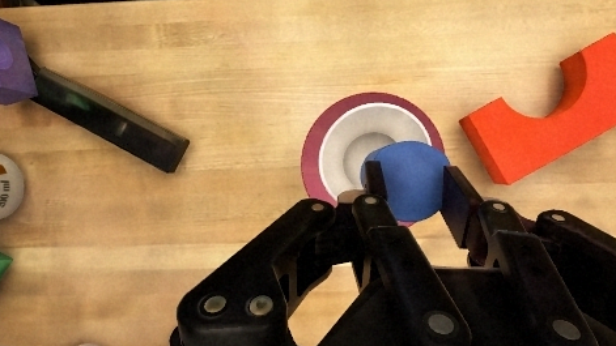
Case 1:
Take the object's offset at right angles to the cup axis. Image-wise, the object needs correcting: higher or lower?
Higher
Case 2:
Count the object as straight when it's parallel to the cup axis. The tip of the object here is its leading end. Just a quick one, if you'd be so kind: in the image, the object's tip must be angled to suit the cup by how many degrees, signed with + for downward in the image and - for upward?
+2°
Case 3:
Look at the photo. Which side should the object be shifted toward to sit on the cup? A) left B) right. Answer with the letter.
A
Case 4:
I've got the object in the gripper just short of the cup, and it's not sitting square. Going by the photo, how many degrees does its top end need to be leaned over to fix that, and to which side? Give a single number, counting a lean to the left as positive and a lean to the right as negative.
5°
